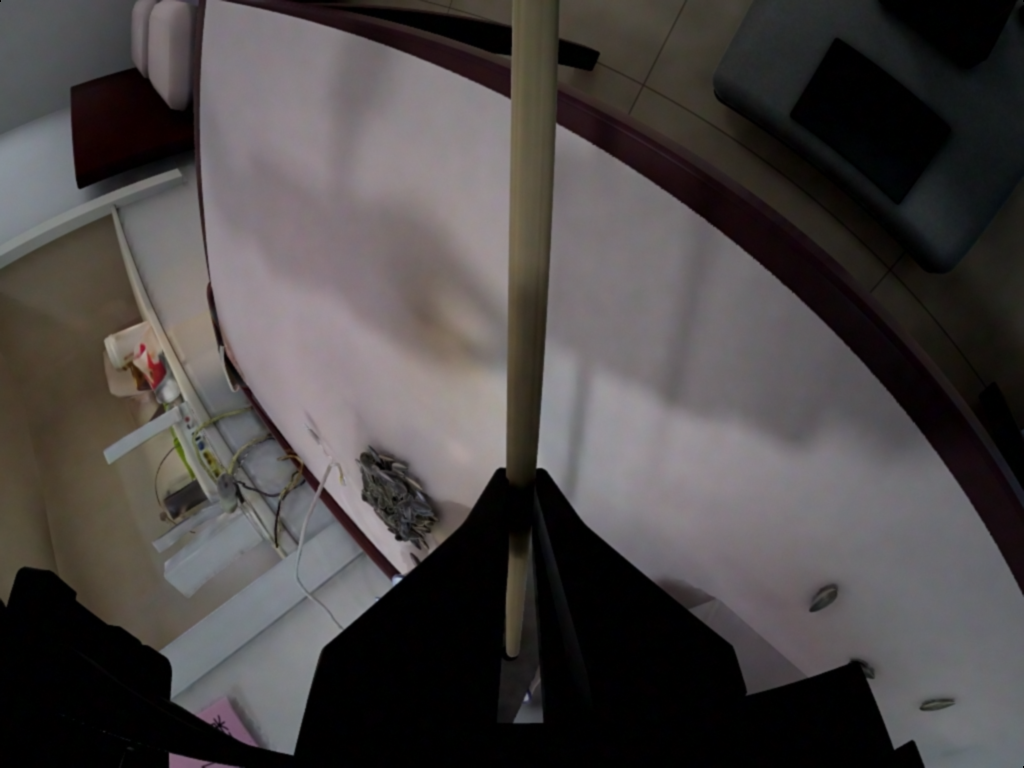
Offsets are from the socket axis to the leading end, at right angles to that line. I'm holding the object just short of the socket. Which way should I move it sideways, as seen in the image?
Left.
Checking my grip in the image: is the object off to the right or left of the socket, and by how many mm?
Right, 1 mm
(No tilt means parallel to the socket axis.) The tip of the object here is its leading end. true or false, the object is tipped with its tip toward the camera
true
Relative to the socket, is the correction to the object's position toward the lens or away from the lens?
Away from the lens
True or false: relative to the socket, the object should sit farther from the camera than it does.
True
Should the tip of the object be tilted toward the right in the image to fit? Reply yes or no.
no
